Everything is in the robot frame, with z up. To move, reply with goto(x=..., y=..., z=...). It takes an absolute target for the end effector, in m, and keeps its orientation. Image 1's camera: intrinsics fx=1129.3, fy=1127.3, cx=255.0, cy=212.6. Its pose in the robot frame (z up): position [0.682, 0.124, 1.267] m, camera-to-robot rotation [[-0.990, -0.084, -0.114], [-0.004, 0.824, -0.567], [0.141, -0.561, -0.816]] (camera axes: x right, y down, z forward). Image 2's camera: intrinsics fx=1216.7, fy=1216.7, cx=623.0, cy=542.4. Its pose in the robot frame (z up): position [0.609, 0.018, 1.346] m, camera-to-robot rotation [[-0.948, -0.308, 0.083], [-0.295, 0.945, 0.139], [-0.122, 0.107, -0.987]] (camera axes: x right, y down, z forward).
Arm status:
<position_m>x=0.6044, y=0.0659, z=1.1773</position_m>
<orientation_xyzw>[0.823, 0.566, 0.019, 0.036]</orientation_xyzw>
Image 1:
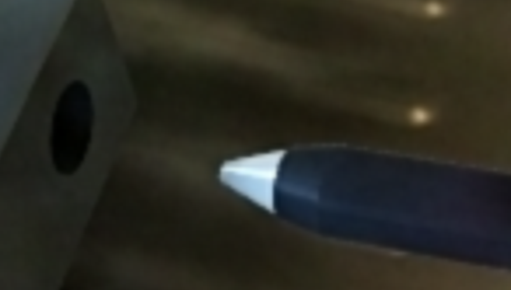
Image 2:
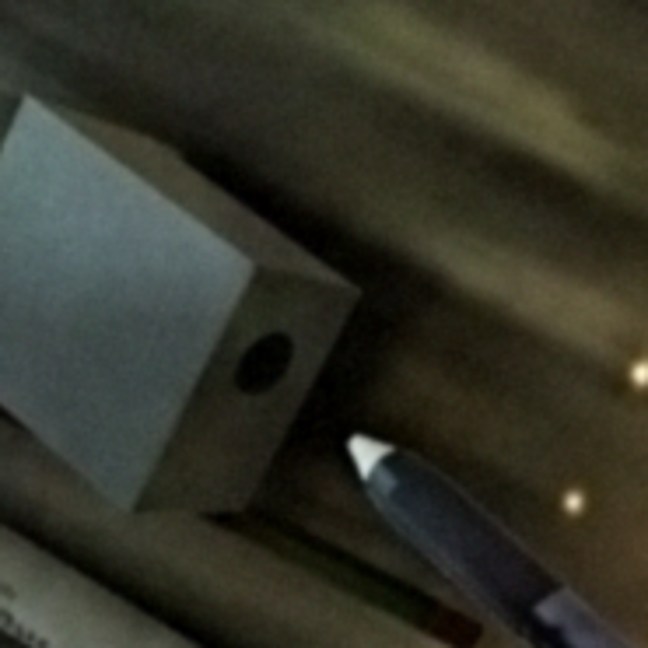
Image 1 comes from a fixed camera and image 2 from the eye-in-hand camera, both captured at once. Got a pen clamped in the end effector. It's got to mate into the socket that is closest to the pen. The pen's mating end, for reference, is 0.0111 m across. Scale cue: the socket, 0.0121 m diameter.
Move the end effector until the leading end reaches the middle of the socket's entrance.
goto(x=0.6231, y=0.0588, z=1.1742)

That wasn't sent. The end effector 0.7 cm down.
goto(x=0.6044, y=0.0659, z=1.1703)
